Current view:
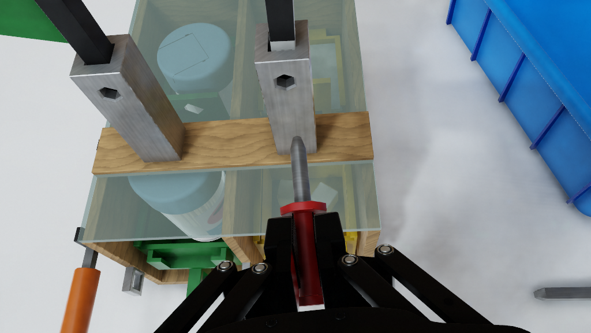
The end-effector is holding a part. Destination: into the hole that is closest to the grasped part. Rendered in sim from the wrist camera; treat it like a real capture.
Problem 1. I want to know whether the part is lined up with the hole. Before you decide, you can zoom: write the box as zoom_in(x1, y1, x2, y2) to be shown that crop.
zoom_in(180, 20, 380, 220)
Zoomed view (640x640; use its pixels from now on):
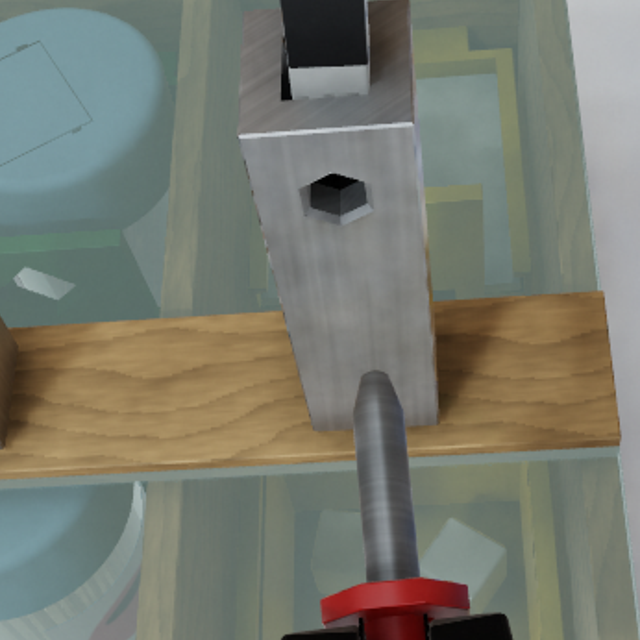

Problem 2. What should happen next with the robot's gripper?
Swing the part's tail end 4 deg to the left and 8 deg toward the viewer, pivoting on its leading end. Move the part 4 mm to the left and 7 mm toward the viewer. Then guide it straight in.

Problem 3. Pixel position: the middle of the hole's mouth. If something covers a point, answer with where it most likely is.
(336, 199)

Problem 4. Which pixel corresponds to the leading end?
(374, 375)

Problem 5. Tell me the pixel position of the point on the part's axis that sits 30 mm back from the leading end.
(397, 624)

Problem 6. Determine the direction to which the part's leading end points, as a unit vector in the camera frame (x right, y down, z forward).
[-0.08, -0.94, 0.34]

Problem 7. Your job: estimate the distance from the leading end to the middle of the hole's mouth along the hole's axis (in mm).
20 mm

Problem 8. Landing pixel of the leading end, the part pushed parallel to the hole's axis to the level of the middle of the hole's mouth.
(371, 236)

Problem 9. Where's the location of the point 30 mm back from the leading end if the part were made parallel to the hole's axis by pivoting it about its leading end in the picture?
(378, 614)
